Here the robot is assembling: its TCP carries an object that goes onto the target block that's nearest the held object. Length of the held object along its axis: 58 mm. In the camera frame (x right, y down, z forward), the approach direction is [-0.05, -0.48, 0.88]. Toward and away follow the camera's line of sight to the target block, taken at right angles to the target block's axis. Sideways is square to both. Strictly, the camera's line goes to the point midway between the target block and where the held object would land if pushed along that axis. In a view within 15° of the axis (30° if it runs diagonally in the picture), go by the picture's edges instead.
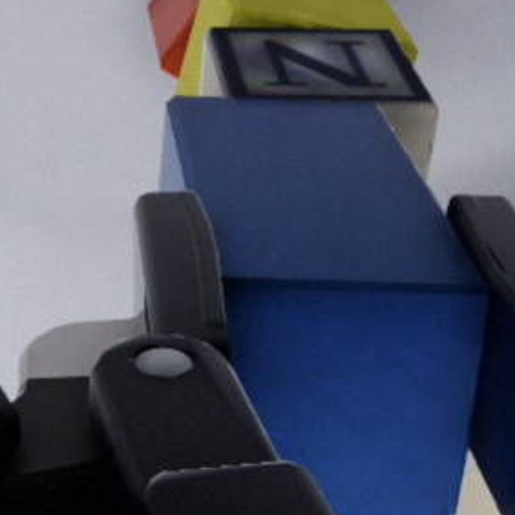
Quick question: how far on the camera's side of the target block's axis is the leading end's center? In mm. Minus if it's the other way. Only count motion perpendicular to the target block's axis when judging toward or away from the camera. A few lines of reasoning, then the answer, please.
Leading end at x=263, y=197, target block at x=323, y=198
Gap along the axis ≈ 4.2 mm
Pushed straight on, it lands at x=258, y=183
Its miss has a component of 35.1 px toward the camera
Scale that way ≈ 6.21 px/mm
Offset = 35.1 / 6.21 = 5.7 mm
Final answer: +5.7
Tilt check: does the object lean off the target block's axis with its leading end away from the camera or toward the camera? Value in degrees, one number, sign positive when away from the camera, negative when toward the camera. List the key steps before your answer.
Leading end at x=263, y=197
50 mm back along its center line: x=323, y=373
If it were straight, that would be at x=330, y=409
The difference has a component of 34.8 px toward the camera
At about 7.49 px/mm, that's 34.8 / 7.49 = 4.6 mm
Its back end leans asin(4.6 / 50) = 5° that way, so its leading end points away from the camera
Final answer: +5
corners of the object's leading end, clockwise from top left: x=163, y=93, x=381, y=101, x=356, y=296, x=149, y=289
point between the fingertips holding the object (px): x=315, y=268
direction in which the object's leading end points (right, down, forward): [-0.03, -0.40, 0.92]
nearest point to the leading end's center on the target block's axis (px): x=328, y=212
